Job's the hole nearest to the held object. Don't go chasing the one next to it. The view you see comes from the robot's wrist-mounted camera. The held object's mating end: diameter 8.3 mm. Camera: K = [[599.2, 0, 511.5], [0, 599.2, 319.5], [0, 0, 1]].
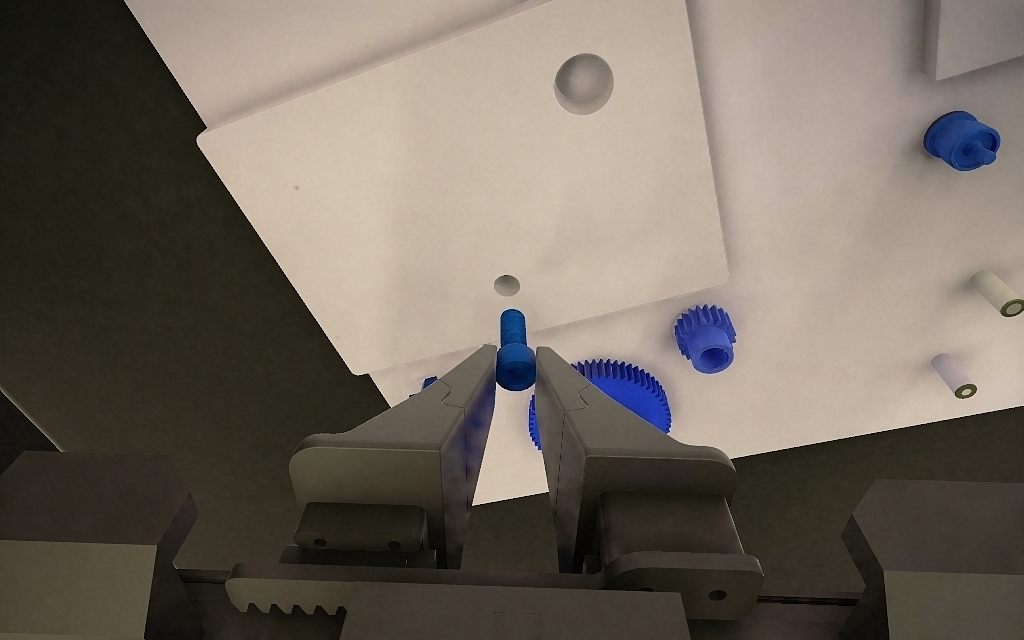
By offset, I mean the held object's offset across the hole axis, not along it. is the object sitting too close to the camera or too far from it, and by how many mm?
too close to the camera, 1.8 mm

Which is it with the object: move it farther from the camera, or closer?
Move it farther from the camera, 1.8 mm.

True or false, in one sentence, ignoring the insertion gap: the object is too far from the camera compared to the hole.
False, it is not too far from the camera.

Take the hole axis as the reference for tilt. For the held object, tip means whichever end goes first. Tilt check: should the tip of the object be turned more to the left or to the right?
right

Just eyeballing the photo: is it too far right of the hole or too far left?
It's too far right.

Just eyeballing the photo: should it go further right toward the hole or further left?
It should go further left.
